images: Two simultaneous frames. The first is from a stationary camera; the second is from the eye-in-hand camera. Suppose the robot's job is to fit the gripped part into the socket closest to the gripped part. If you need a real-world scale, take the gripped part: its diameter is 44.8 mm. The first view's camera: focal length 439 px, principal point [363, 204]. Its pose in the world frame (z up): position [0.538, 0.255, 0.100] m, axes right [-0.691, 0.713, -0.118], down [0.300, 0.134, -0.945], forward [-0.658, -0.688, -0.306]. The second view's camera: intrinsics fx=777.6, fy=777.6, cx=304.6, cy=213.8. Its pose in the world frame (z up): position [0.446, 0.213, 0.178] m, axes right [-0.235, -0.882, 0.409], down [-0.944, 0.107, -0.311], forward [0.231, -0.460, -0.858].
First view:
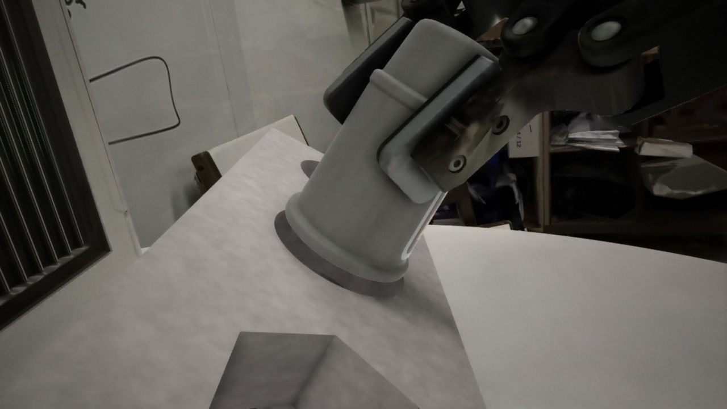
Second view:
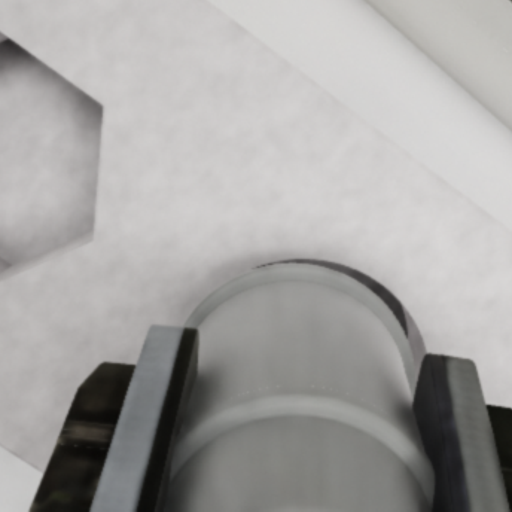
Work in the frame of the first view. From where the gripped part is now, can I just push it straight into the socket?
No. Move the gripped part 3.8 mm to the far side. Then slide it straight in.
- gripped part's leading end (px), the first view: [345, 239]
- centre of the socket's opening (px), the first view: [341, 249]
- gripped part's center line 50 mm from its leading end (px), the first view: [425, 104]
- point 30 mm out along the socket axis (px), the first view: [384, 174]
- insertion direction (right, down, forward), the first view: [-0.48, 0.83, 0.29]
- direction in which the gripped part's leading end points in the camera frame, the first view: [-0.48, 0.82, 0.30]
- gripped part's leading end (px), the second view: [291, 380]
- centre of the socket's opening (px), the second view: [301, 385]
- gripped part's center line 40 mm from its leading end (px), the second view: [296, 491]
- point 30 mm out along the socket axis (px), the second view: [310, 459]
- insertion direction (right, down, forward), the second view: [-0.05, -0.16, 0.99]
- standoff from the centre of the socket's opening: 5.4 mm
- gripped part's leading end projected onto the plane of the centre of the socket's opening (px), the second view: [290, 370]
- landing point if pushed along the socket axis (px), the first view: [338, 252]
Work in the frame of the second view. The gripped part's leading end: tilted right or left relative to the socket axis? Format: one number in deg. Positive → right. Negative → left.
0.8
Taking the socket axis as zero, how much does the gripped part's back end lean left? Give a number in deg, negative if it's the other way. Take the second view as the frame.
0.8
